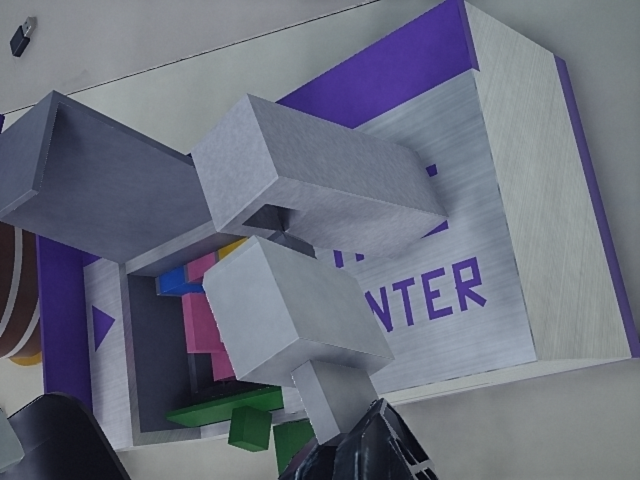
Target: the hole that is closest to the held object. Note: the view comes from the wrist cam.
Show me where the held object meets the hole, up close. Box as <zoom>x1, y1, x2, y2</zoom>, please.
<zoom>110, 150, 400, 440</zoom>
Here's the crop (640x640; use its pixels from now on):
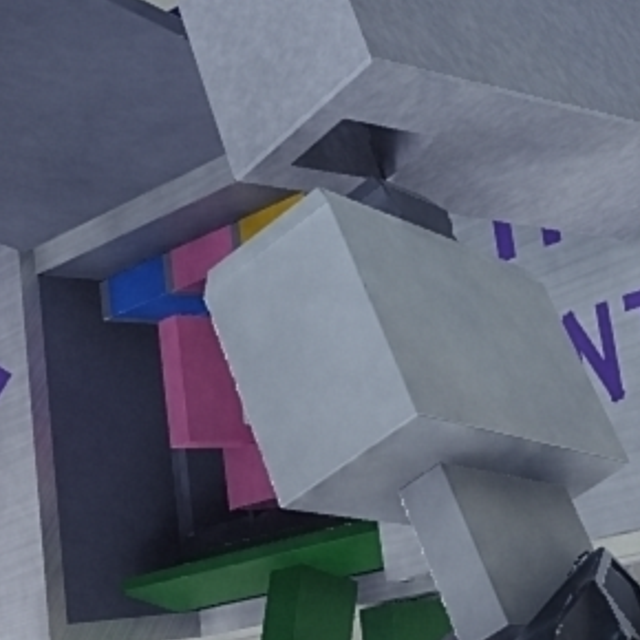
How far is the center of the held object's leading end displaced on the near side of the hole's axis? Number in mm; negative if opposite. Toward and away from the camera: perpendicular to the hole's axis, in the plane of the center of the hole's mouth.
-5.7
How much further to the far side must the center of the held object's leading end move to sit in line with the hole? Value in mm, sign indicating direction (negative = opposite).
-5.7
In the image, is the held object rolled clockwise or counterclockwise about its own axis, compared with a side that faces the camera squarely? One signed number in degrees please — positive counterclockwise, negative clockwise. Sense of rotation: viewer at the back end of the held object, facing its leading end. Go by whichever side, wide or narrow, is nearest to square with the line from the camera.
25.4
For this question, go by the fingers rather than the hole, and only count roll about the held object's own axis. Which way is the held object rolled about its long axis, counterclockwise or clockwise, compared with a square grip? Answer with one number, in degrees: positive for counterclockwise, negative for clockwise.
-0.5
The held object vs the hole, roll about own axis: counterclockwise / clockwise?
clockwise
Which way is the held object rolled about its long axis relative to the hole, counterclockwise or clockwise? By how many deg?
11.2° clockwise
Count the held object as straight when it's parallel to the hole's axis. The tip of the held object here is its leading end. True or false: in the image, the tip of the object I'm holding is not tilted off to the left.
False
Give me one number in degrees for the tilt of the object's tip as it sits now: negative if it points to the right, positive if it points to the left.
+3.2°
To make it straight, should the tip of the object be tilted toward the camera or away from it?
The tip should be tilted 3.5° toward the camera.
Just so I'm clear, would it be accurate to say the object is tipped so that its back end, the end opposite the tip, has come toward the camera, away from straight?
Yes
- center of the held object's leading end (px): (382, 196)
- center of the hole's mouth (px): (365, 151)
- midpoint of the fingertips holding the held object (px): (561, 581)
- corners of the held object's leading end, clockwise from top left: (332, 199), (372, 168), (430, 193), (392, 222)
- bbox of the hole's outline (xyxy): [289, 118, 438, 181]
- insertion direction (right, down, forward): [-0.33, -0.84, 0.42]
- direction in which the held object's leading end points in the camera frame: [-0.38, -0.80, 0.47]
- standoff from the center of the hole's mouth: 3.7 mm
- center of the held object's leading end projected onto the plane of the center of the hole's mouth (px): (373, 171)
